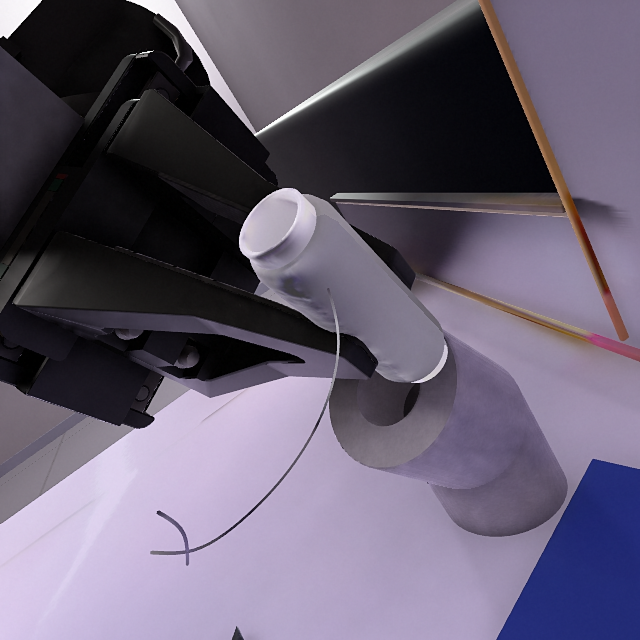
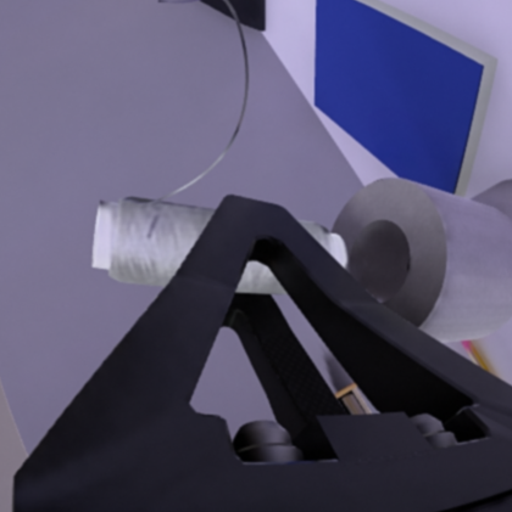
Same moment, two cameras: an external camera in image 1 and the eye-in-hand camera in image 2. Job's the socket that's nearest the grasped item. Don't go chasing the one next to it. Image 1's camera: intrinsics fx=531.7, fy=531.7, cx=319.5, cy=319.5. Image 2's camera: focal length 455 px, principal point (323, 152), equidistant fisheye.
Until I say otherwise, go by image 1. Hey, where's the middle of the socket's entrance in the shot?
(387, 387)

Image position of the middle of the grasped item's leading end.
(420, 356)

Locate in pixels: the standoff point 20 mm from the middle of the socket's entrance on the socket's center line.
(337, 366)

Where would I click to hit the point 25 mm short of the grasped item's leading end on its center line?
(368, 309)

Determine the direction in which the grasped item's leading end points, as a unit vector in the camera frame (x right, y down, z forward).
[0.57, 0.45, 0.69]

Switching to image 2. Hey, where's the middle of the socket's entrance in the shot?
(377, 261)

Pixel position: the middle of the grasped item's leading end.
(332, 261)

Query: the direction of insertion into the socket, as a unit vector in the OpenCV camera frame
[0.78, 0.25, 0.58]

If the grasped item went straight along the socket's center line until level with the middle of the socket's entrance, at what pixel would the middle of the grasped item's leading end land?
(341, 262)

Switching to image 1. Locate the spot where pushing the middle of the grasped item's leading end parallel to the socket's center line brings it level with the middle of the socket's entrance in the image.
(427, 359)

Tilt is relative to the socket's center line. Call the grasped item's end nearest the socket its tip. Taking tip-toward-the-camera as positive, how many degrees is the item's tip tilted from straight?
-3 degrees

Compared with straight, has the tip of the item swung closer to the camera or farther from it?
farther

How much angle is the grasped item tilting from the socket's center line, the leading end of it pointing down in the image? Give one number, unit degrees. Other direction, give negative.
+8

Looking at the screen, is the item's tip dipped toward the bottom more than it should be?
Yes

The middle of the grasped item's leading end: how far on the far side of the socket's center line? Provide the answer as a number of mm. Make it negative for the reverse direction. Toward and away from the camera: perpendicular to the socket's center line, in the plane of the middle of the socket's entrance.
-8

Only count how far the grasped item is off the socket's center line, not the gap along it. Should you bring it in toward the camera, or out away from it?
Out away from it

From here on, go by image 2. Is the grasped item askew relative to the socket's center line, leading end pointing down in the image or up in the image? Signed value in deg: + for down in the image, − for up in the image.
-3

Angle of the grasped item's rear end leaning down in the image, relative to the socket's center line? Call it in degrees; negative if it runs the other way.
+3
